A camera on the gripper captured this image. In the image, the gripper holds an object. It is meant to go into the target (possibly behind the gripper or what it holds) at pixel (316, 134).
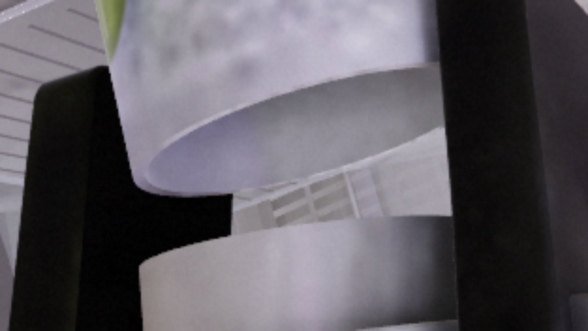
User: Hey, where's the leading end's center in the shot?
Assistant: (312, 249)
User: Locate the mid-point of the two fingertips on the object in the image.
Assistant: (317, 51)
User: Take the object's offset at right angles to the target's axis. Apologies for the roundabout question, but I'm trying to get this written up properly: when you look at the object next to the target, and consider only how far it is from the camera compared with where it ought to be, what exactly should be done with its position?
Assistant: Move it closer to the camera
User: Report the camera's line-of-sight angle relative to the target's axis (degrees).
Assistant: 76°
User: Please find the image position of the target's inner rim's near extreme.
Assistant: (305, 86)
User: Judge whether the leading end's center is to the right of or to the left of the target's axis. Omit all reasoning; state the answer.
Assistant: left
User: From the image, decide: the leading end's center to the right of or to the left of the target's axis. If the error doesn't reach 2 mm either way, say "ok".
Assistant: left
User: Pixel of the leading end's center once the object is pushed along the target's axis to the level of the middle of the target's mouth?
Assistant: (286, 149)
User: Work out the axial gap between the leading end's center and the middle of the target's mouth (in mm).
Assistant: 8 mm
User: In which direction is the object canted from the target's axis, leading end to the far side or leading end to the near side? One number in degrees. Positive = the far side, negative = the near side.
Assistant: -1
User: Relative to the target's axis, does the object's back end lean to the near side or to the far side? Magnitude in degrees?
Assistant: far side, 1°
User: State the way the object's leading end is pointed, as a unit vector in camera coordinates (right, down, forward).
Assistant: [-0.13, -0.94, 0.32]
